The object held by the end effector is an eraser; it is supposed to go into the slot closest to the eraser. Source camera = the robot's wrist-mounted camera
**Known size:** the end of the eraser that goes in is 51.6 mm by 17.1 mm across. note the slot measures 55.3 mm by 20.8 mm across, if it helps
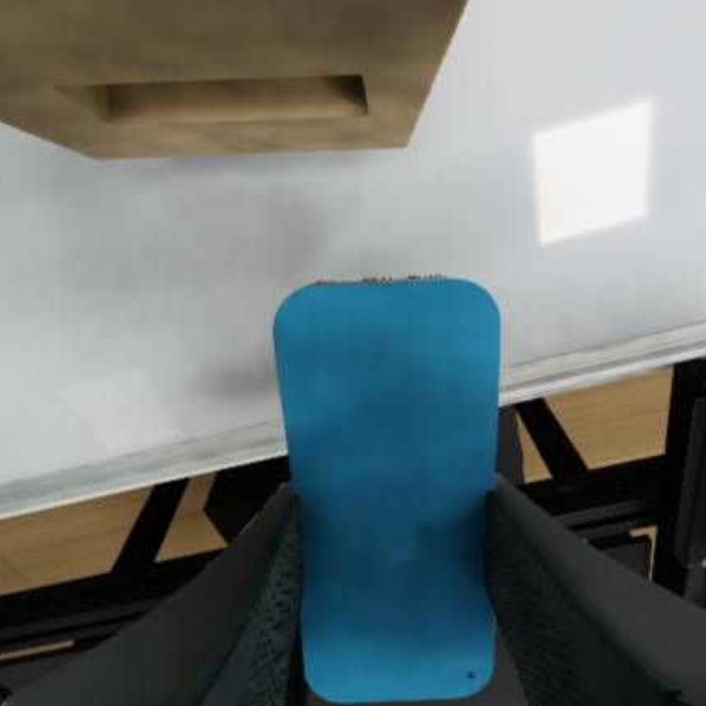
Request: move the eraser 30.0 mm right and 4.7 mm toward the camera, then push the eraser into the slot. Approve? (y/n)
No. That move goes the wrong way. Shift the eraser 30.0 mm left and 4.7 mm toward the camera. Then slide it straight in.
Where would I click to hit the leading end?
(383, 277)
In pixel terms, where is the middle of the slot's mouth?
(226, 103)
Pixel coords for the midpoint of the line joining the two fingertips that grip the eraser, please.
(391, 505)
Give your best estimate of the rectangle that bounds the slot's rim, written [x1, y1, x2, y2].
[59, 75, 369, 125]
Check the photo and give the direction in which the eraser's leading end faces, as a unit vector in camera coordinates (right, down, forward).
[-0.04, -0.98, -0.21]
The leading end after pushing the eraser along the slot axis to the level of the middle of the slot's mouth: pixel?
(377, 111)
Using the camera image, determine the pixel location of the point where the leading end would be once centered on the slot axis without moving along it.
(244, 284)
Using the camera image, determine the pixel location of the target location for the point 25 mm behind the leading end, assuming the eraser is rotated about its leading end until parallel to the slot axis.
(386, 383)
